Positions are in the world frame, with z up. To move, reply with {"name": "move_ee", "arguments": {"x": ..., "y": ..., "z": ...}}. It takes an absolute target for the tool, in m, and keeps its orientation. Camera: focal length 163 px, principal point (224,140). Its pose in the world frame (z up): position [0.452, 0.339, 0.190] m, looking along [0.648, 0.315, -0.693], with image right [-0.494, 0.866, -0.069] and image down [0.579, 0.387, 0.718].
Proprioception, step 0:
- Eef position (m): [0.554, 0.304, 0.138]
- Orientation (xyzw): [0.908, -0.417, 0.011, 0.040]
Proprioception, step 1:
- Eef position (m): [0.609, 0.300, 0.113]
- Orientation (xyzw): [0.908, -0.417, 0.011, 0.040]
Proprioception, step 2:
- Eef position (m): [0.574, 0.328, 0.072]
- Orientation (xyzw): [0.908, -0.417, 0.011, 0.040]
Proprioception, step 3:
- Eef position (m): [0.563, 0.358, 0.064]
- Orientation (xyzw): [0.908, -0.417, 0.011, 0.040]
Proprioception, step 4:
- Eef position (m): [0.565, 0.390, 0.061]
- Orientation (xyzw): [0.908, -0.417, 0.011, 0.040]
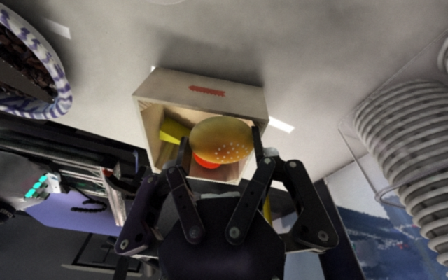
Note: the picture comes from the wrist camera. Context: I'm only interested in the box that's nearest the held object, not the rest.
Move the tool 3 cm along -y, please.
{"name": "move_ee", "arguments": {"x": 0.565, "y": 0.360, "z": 0.061}}
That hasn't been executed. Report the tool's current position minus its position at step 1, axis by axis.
[-0.044, 0.090, -0.052]
